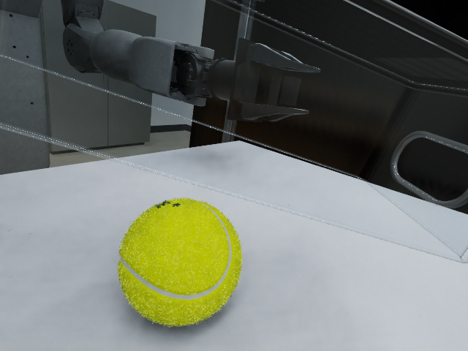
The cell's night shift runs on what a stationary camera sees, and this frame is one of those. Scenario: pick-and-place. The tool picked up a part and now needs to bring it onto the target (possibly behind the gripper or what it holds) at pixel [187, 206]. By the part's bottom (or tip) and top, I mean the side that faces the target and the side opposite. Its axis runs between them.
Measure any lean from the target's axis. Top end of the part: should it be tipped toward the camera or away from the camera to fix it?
away
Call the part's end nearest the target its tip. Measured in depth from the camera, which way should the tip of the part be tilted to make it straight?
Toward the camera
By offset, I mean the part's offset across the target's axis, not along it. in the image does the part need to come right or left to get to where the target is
left
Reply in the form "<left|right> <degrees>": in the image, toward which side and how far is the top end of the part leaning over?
right 11
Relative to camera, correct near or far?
Near
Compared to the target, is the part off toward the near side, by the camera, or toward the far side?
Toward the far side, 9 mm.
